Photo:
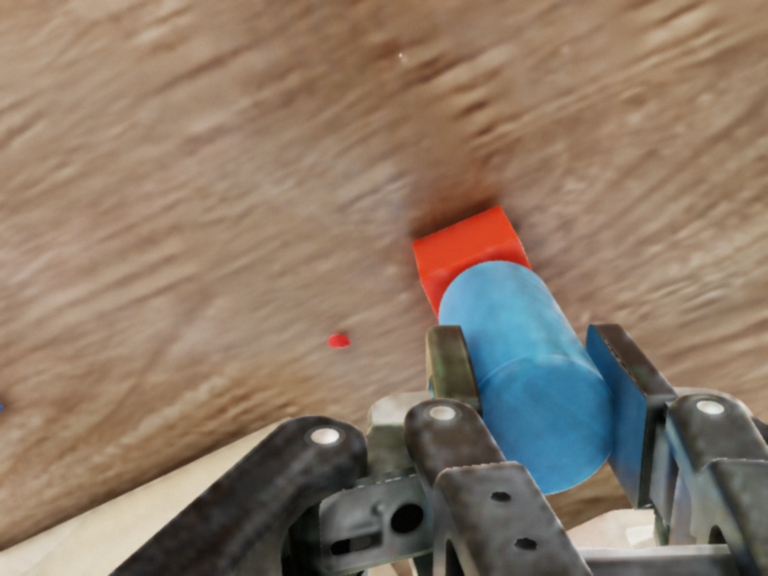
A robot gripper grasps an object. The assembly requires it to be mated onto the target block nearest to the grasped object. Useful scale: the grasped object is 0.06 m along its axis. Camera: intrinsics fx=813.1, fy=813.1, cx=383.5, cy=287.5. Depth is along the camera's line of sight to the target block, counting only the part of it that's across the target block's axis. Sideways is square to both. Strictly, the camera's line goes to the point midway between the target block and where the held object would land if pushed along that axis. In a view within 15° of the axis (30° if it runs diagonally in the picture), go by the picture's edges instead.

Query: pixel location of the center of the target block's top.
[508, 350]
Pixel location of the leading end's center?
[495, 314]
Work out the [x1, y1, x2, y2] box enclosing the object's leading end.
[438, 259, 552, 366]
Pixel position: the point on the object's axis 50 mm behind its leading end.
[531, 405]
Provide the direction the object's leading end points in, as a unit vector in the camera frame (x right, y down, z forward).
[-0.01, -0.33, 0.94]
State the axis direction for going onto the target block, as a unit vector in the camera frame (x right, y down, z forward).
[-0.05, -0.41, 0.91]
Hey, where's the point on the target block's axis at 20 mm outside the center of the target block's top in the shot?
[523, 389]
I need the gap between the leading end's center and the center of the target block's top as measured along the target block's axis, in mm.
6 mm
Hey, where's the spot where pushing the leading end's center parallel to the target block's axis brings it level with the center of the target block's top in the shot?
[491, 303]
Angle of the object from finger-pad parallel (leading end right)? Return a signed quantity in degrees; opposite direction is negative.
+0.7
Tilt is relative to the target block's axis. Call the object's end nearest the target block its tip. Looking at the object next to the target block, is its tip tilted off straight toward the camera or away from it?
Its tip is tilted off away from the camera.
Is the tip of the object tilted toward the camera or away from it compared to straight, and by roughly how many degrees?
Away from the camera, 5.2°
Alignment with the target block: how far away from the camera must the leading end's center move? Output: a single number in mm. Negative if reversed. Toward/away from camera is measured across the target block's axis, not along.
+15
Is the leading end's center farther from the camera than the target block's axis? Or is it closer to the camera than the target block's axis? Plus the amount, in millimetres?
Closer, 15 mm
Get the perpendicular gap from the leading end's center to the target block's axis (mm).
15 mm
